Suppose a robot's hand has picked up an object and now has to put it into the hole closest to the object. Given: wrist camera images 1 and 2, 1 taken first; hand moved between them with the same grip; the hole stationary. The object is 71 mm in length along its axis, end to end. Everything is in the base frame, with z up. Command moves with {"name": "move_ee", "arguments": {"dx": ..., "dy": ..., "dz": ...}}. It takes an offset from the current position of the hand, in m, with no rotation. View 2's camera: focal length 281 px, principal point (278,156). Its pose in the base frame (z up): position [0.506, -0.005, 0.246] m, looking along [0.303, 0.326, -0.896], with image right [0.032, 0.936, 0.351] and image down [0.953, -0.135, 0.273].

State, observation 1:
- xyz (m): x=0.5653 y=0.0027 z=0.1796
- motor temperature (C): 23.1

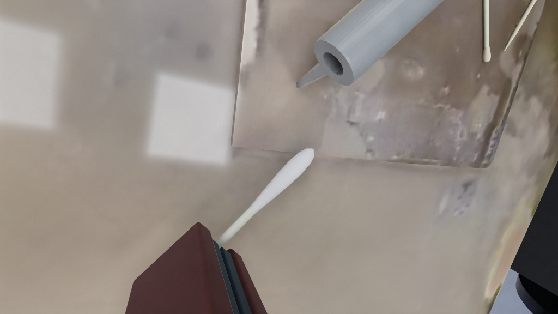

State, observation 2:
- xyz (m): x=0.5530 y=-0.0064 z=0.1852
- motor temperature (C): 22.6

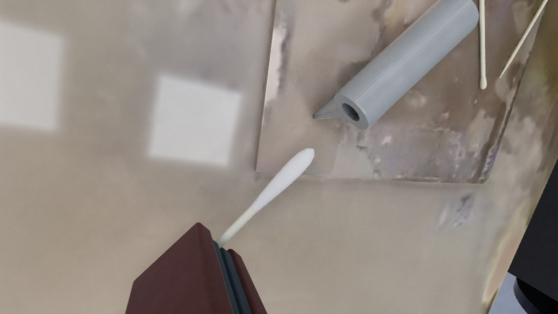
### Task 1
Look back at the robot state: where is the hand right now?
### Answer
x=0.5530 y=-0.0064 z=0.1852

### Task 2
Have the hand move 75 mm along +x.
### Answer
{"name": "move_ee", "arguments": {"dx": 0.0750, "dy": 0.0000, "dz": 0.0000}}

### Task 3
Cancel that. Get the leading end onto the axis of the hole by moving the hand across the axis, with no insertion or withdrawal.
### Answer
{"name": "move_ee", "arguments": {"dx": -0.0012, "dy": -0.0009, "dz": 0.0016}}
